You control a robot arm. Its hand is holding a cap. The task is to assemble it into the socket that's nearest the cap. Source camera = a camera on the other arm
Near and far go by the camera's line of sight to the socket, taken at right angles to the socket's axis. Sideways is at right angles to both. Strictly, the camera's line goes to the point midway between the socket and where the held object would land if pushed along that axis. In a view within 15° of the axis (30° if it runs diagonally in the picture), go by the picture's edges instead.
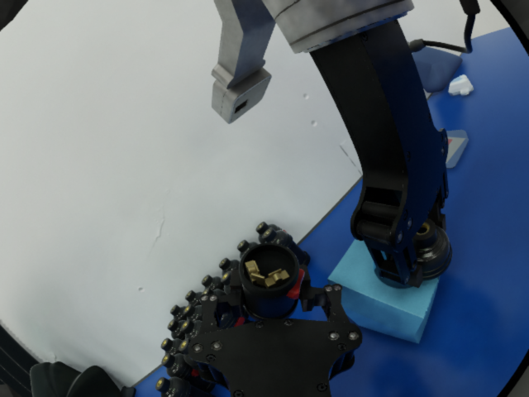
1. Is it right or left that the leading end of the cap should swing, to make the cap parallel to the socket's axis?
Left
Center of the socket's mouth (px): [401, 263]
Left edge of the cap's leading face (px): [399, 255]
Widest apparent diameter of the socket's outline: 56 px
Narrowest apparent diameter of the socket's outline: 46 px
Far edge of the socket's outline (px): [406, 242]
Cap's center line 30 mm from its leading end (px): [421, 229]
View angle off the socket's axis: 38 degrees
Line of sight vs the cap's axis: 37 degrees
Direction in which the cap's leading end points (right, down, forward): [0.51, 0.74, 0.44]
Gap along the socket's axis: 0.51 cm
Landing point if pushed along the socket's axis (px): [424, 261]
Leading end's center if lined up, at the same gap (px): [401, 259]
